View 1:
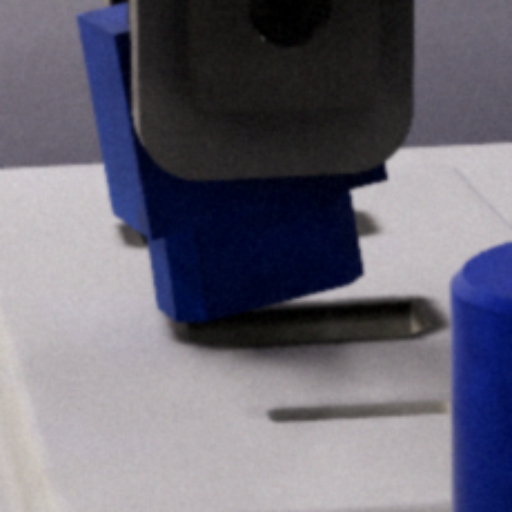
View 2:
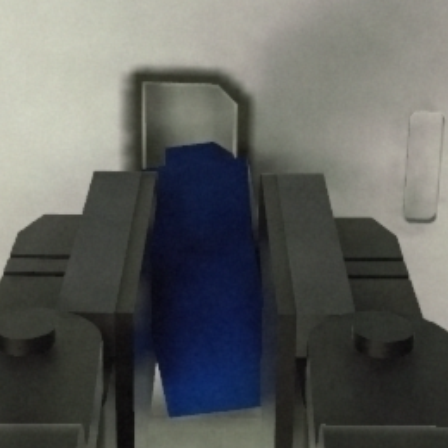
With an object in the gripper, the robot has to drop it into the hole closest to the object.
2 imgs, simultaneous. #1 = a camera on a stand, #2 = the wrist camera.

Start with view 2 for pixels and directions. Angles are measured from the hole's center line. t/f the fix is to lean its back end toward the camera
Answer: true
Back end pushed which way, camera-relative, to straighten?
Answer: Toward the camera.
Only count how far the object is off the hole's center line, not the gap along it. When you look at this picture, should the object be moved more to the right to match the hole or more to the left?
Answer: left
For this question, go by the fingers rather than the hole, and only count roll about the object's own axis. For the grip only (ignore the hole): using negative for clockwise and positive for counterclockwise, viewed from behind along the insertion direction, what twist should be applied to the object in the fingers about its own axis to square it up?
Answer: -9.1°
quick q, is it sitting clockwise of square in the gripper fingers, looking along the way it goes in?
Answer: no
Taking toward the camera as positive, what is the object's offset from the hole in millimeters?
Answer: -4 mm
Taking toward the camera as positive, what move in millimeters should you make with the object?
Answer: 4 mm
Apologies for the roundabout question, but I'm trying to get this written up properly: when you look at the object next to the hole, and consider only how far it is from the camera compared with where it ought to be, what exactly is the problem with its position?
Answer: It's too far from the camera
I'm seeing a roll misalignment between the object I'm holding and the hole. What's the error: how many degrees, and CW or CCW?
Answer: 9.5° CCW
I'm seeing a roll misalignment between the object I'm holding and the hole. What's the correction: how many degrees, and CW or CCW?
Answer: 9.5° CW
